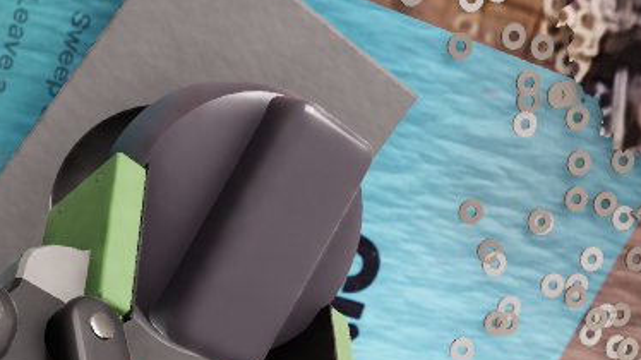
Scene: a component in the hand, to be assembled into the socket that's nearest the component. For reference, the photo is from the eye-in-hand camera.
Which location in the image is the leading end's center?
x=218, y=211
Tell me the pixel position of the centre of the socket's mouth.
x=160, y=212
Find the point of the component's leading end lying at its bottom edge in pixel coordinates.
x=217, y=336
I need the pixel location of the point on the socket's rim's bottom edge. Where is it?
x=162, y=317
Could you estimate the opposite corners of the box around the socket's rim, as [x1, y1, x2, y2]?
[49, 104, 265, 317]
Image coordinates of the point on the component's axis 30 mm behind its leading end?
x=282, y=242
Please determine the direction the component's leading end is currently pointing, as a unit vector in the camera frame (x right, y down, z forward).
[-0.45, -0.15, 0.88]
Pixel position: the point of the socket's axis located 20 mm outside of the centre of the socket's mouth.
x=168, y=227
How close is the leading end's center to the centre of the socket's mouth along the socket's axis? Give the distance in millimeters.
Unclear when looking along the axis: probably 37 to 60 mm. A side view would help.
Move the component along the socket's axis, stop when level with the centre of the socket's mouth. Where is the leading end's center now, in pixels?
x=191, y=183
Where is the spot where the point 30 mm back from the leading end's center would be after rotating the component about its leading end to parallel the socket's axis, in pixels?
x=245, y=240
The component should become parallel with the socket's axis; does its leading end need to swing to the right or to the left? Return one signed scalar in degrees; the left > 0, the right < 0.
-15
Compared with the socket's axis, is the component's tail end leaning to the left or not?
No
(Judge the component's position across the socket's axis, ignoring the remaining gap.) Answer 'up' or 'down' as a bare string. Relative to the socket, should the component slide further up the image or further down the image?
down
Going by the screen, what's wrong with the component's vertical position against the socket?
It's high
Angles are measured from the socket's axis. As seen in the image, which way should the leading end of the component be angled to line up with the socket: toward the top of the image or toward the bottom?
bottom
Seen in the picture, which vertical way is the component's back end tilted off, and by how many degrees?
Down, 2°
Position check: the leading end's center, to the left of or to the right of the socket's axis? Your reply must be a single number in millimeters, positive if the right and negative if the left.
9.1
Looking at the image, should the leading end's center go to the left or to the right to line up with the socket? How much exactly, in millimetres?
Left, 9.1 mm
